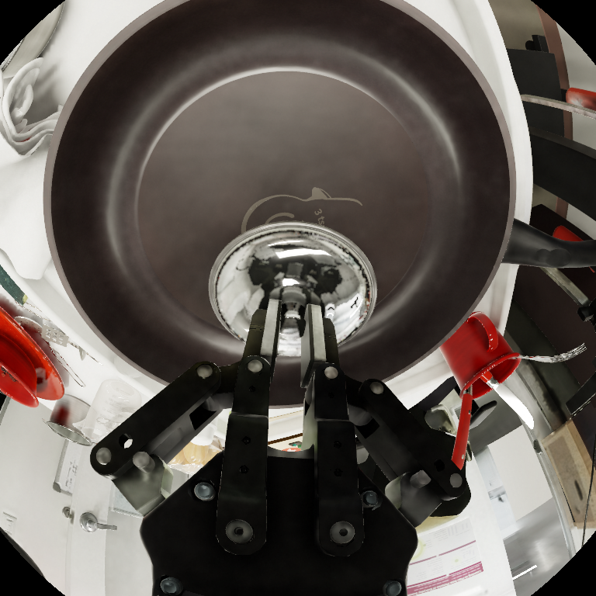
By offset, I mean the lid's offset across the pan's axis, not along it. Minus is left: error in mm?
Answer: -5.2 mm
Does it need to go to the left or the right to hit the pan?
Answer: right
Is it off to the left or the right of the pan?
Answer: left
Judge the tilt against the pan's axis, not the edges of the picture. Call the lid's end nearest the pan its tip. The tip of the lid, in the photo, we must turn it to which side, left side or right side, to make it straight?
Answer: left
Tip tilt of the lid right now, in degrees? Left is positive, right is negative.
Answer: -7.2°
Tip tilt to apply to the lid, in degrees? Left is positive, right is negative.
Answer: +7.2°
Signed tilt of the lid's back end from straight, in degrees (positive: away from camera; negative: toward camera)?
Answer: -2.1°
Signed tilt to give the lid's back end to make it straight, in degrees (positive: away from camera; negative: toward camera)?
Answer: +2.1°
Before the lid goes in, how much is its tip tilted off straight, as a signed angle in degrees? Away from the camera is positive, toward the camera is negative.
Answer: +2.1°
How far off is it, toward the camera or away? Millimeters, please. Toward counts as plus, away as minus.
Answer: -13.0 mm
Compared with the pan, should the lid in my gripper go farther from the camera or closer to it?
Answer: It should go closer to the camera.
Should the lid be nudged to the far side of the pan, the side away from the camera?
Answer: No
